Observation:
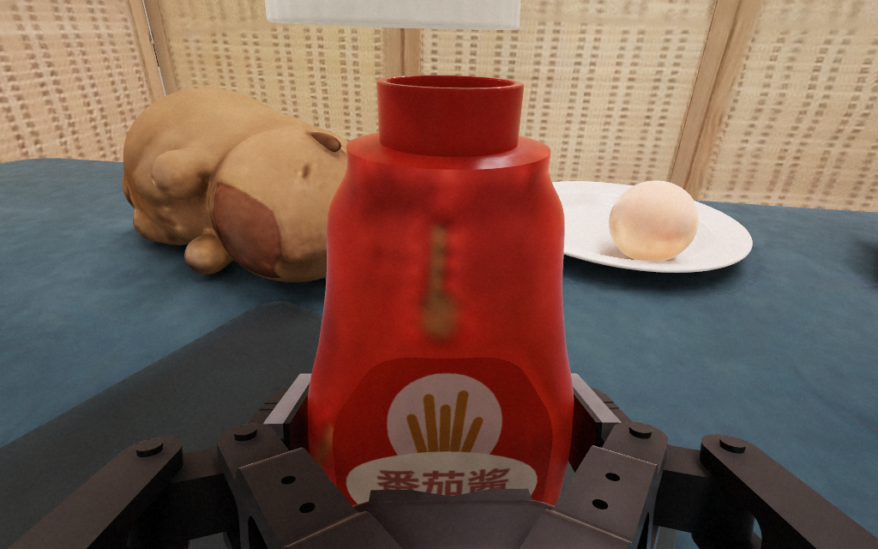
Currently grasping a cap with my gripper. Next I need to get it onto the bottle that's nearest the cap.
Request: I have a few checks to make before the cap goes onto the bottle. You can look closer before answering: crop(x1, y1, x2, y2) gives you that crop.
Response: crop(110, 0, 620, 510)
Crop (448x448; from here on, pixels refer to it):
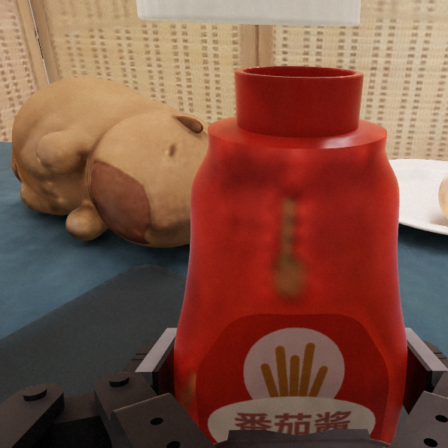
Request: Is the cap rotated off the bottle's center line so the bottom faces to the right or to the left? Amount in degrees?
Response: 0°
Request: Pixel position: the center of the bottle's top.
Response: (298, 70)
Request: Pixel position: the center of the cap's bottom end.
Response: (251, 23)
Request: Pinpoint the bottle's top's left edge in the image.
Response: (233, 69)
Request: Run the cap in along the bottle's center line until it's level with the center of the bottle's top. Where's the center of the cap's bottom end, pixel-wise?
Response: (252, 77)
